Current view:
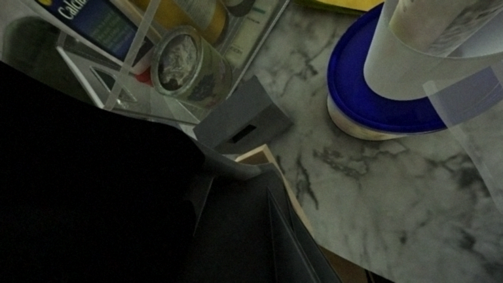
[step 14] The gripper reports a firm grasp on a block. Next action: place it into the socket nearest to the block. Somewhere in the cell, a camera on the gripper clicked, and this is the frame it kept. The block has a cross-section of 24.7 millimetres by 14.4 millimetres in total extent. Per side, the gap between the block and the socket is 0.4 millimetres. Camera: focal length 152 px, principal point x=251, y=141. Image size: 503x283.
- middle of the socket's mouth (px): x=241, y=134
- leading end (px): x=248, y=153
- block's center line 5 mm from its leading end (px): x=252, y=160
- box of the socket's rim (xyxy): [225, 124, 257, 143]
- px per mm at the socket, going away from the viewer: 0.4
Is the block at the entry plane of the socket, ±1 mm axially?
no
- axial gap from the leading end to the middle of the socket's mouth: 20.4 mm
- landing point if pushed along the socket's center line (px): x=235, y=129
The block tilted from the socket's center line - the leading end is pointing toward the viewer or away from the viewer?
toward
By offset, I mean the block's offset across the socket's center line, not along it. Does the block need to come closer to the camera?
No.
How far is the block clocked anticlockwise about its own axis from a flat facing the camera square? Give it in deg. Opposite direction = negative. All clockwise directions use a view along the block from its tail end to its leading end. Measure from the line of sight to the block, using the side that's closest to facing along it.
23
